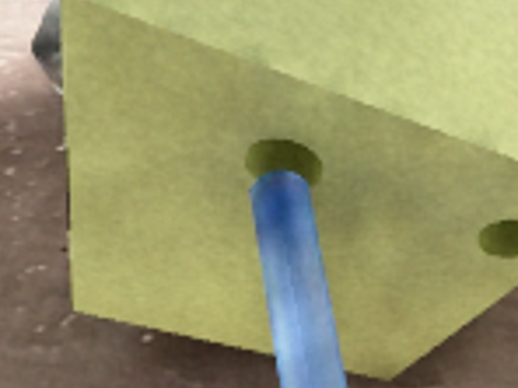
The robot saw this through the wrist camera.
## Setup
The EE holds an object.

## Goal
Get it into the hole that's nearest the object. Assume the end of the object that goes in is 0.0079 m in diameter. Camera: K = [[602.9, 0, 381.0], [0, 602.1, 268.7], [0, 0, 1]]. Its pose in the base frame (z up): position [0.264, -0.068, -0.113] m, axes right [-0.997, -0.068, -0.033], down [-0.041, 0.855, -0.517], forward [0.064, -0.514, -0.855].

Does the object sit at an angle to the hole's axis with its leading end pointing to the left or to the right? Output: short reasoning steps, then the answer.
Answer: Leading end at (277, 180)
20 mm back along its center line: (302, 323)
If it were straight, that would be at (250, 312)
The difference has a component of 54.3 px to the right
At about 8.29 px/mm, that's 54.3 / 8.29 = 6.6 mm
Its back end leans asin(6.6 / 20) = 19° that way, so its leading end points to the left
So: Left

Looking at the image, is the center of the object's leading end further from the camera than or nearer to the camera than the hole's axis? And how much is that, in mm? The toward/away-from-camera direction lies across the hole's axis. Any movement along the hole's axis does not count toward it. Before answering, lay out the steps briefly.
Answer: Leading end at (277, 180), hole at (284, 166)
Gap along the axis ≈ 4.7 mm
Pushed straight in, it lands at (282, 153)
Its miss has a component of 11.9 px nearer to the camera
Scale that way ≈ 4.58 px/mm
Offset = 11.9 / 4.58 = 2.6 mm
So: 2.6 mm nearer

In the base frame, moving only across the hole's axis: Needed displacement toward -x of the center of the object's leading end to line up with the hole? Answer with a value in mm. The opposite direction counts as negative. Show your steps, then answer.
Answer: Move to the right ≈ 0.5 mm, along [-0.96, 0.00, -0.30]
Move further from the camera ≈ 2.6 mm, along [0.30, 0.00, -0.96]
x: 0.5 × -0.96 + 2.6 × 0.3 = 0.3 mm
So: -0.3

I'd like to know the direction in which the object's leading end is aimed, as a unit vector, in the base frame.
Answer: [0.26, -0.93, 0.27]

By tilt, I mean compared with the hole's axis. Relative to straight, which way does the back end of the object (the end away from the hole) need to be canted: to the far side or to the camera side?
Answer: Camera side

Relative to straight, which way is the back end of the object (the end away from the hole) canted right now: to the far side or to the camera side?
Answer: Far side

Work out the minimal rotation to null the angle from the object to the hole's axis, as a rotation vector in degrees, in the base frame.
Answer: [16, 0, -15]

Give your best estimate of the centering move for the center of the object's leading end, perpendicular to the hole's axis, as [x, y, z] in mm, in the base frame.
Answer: [0.3, 0.0, -2.6]
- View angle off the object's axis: 65°
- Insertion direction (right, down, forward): [0.07, -0.85, 0.51]
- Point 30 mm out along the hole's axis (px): (245, 362)
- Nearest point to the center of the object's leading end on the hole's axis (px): (278, 192)
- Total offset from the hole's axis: 2.6 mm
